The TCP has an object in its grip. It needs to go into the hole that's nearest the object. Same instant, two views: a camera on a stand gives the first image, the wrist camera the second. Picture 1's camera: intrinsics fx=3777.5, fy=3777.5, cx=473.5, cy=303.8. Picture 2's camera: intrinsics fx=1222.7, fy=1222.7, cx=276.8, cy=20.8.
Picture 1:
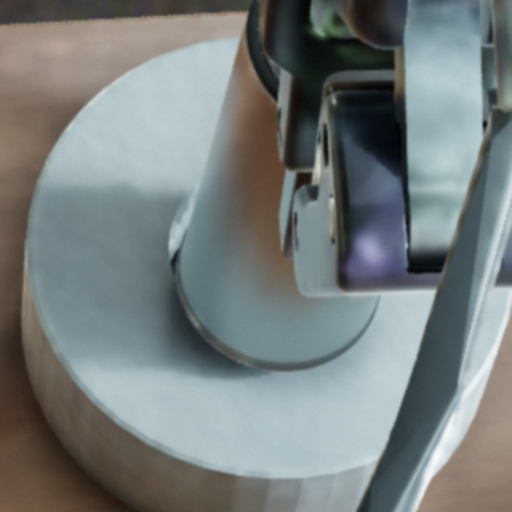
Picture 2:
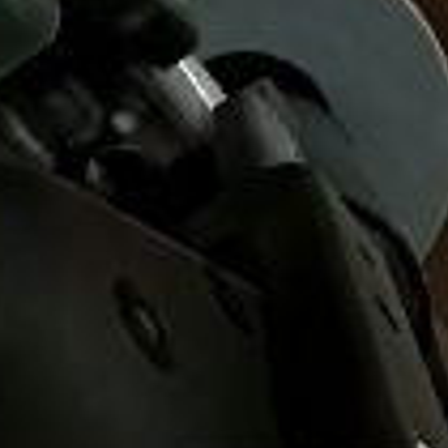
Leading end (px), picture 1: [278, 278]
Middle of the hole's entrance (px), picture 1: [273, 249]
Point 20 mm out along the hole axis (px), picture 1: [284, 194]
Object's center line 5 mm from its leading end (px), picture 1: [282, 264]
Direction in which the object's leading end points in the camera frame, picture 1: [-0.19, 0.42, 0.89]
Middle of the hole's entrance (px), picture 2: [245, 142]
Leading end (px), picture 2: [267, 179]
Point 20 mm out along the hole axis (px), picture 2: [243, 167]
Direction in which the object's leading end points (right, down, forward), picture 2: [-0.05, -0.08, 1.00]
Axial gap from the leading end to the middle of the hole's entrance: 4.3 mm
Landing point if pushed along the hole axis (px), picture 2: [267, 174]
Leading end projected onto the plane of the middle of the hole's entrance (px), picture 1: [275, 289]
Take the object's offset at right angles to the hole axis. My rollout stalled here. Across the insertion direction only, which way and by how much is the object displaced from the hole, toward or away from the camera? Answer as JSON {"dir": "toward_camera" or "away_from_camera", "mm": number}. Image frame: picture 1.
{"dir": "toward_camera", "mm": 6.9}
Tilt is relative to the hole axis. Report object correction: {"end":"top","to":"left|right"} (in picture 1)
{"end":"top","to":"left"}
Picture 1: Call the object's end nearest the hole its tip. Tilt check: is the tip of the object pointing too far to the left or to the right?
left
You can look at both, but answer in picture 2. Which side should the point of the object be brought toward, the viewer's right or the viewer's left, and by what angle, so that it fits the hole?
The viewer's right, 3°
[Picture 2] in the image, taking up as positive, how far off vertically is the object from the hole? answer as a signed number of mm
-5.9 mm
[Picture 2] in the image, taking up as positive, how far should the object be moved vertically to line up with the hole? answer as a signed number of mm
+5.9 mm
